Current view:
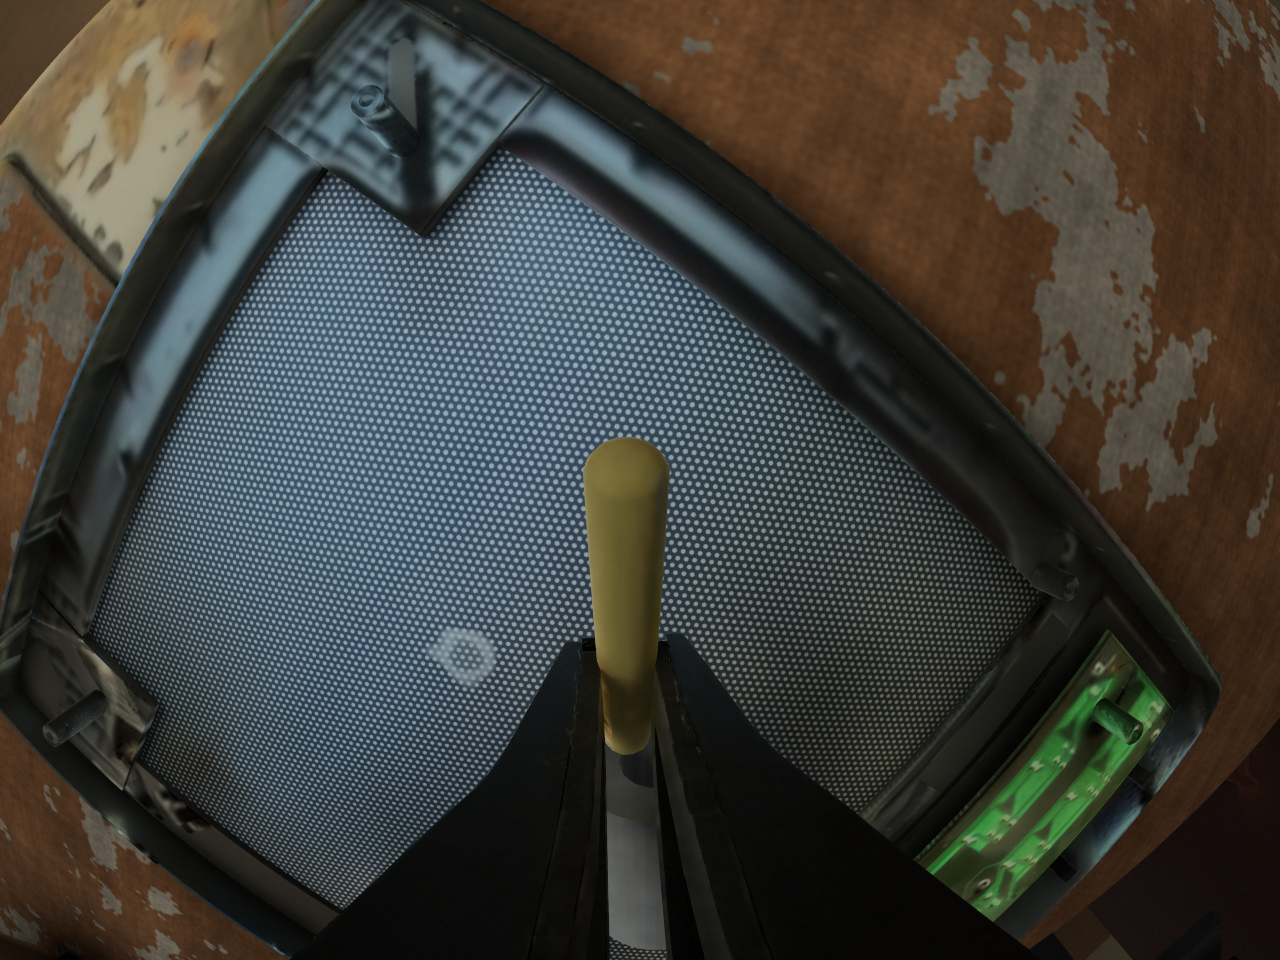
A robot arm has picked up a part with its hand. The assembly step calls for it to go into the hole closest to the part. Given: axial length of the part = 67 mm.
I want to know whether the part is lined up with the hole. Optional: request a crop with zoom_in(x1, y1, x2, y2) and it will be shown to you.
zoom_in(530, 520, 820, 810)
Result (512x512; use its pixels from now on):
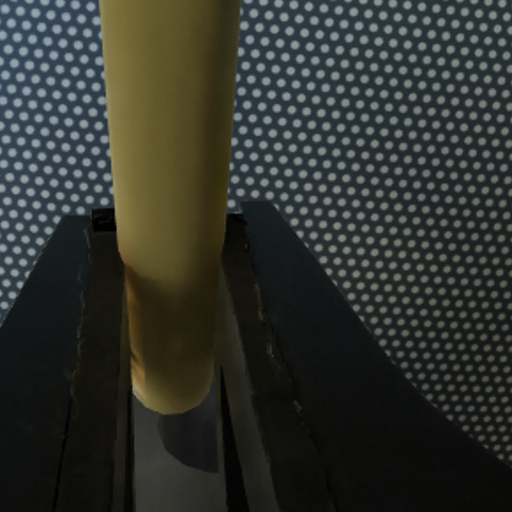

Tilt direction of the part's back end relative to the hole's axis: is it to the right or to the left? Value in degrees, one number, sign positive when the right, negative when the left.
1

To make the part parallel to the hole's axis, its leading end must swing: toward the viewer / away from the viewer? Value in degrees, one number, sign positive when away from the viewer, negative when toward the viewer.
-24
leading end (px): x=171, y=384
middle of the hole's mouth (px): x=220, y=424
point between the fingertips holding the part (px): x=169, y=264
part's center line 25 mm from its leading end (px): x=170, y=270
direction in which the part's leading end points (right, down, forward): [-0.01, 0.69, 0.72]
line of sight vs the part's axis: 21 deg
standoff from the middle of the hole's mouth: 5.9 mm
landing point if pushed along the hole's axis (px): x=172, y=424
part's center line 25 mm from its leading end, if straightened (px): x=164, y=176
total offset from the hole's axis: 4.8 mm
